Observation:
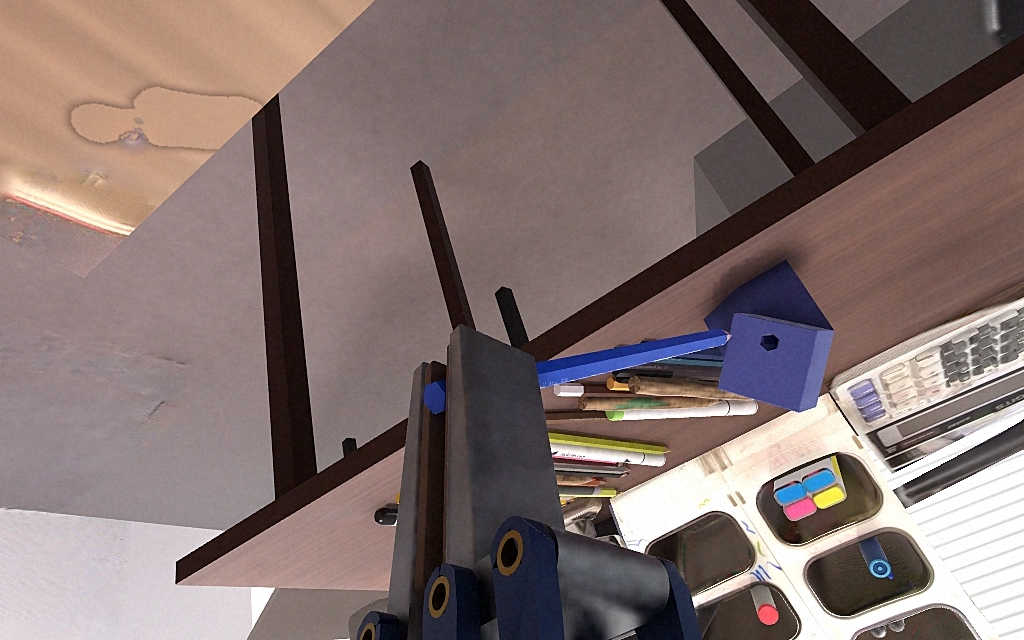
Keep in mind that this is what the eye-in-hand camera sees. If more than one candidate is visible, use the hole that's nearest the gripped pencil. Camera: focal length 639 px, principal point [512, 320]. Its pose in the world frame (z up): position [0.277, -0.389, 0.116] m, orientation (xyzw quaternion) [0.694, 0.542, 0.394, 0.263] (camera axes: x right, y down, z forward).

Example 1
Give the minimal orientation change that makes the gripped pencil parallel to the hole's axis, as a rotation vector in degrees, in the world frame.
[2, -3, -3]
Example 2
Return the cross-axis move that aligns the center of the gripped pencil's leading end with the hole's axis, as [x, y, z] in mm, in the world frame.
[-0.6, 2.7, 5.6]
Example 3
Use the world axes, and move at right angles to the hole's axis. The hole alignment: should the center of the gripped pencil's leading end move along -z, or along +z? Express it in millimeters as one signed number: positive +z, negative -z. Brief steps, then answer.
Move down in the image ≈ 3.7 mm, along [0.51, -0.24, 0.82]
Move farther from the camera ≈ -5.1 mm, along [0.49, -0.70, -0.51]
z: 3.7 × 0.82 + -5.1 × -0.51 = 5.6 mm
Answer: 5.6
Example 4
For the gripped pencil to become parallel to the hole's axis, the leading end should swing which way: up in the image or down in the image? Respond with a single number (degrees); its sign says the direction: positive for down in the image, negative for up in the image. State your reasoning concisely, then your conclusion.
Leading end at [730, 334]
50 mm back along its center line: [675, 346]
If it were straight, that would be at [676, 336]
The difference has a component of 10.5 px down in the image
At about 2.81 px/mm, that's 10.5 / 2.81 = 3.7 mm
Its back end leans asin(3.7 / 50) = 4° that way, so its leading end points up in the image
Answer: 4
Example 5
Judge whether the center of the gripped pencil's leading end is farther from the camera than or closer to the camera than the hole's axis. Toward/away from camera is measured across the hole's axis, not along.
farther
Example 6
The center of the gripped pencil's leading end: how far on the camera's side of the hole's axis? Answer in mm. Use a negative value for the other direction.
-5.1
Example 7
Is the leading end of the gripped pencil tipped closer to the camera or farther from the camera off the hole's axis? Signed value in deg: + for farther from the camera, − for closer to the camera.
0
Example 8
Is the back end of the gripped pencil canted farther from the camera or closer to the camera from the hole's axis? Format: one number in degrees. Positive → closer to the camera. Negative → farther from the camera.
0
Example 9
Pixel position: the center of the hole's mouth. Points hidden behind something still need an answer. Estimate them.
[769, 342]
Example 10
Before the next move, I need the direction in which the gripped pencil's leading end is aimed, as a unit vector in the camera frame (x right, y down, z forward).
[0.65, -0.07, 0.76]
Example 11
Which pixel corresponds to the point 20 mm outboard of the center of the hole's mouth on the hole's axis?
[753, 342]
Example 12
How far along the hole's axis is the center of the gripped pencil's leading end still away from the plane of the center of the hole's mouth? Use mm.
31.4 mm
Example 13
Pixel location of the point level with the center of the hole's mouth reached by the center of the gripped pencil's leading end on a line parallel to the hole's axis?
[757, 334]
